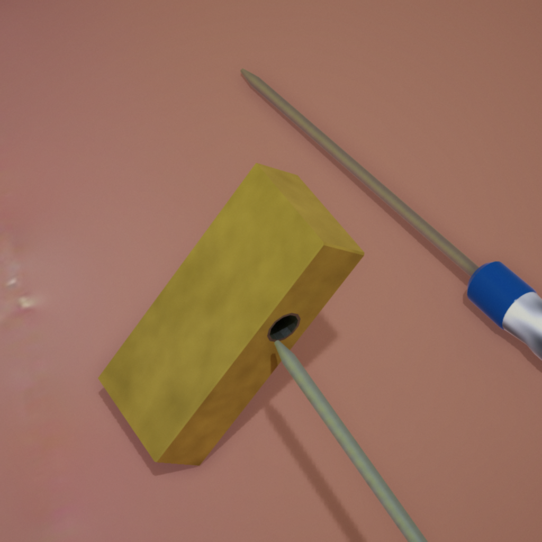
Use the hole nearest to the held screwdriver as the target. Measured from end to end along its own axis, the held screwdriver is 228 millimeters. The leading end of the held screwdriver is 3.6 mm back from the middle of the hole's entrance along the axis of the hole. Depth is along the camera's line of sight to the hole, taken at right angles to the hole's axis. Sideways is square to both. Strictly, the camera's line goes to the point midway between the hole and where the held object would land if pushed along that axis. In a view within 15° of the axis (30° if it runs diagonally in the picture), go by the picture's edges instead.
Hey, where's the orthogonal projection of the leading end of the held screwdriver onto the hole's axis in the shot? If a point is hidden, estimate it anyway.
[290, 336]

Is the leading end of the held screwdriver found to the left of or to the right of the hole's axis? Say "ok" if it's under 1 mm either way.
Left

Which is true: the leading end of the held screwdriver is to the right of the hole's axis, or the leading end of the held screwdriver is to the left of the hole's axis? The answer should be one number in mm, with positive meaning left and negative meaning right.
4.1

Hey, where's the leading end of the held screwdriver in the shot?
[276, 342]

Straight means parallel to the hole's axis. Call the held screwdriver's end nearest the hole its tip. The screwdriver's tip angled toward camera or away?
away

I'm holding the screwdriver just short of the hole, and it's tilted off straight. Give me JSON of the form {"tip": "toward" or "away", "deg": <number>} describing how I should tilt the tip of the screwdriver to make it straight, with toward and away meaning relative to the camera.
{"tip": "toward", "deg": 2.8}

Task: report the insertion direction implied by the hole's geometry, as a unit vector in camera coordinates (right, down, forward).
[-0.52, -0.65, 0.56]

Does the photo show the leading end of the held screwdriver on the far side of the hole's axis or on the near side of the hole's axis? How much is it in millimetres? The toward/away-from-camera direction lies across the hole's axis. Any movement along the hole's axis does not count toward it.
Near side, 2.0 mm

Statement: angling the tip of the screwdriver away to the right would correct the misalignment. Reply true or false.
false

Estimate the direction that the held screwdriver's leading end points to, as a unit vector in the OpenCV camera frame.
[-0.47, -0.65, 0.60]

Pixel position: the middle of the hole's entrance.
[283, 327]

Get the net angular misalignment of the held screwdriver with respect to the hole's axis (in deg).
3.6°
